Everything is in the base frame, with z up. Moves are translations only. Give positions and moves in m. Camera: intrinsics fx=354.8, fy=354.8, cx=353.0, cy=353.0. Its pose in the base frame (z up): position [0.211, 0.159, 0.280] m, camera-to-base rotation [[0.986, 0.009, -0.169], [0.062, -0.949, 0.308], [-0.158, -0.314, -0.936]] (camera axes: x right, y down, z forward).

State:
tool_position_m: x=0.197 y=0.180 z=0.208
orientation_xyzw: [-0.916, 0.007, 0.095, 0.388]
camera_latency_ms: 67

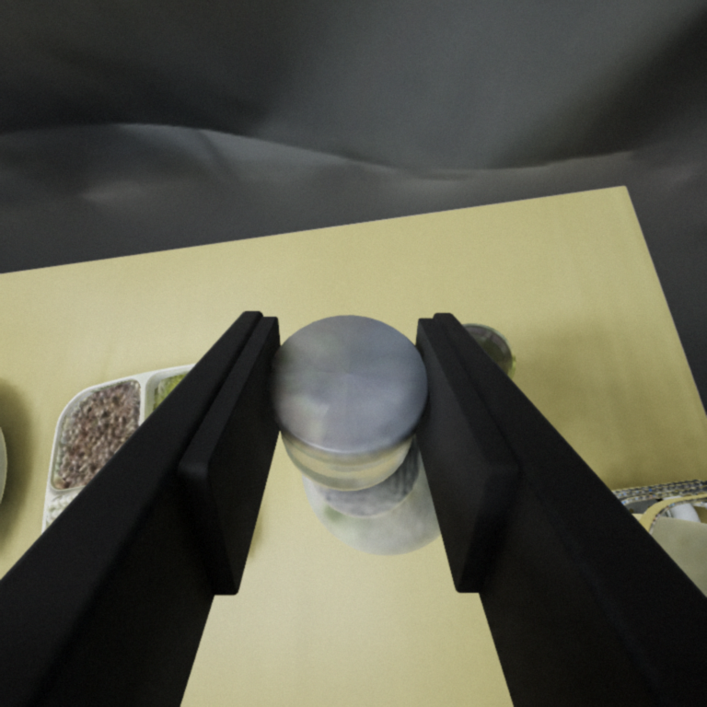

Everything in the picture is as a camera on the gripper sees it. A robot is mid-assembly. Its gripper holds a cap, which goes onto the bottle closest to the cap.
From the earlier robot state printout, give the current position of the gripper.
x=0.197 y=0.180 z=0.208
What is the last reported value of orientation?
[-0.916, 0.007, 0.095, 0.388]
